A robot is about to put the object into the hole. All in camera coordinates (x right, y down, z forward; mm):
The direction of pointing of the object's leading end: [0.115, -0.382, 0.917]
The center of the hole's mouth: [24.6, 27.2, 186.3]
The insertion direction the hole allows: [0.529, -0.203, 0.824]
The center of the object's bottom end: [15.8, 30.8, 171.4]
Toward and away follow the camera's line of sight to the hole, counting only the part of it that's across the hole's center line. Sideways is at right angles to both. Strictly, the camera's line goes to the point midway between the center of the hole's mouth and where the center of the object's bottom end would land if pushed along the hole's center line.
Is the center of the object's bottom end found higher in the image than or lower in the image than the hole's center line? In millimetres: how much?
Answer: Lower, 0.4 mm

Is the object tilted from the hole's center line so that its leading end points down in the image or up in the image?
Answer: Up

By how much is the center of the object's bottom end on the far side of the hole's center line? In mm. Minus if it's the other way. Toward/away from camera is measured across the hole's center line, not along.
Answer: -0.5

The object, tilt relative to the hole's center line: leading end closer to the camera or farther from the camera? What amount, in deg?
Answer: Farther, 12°
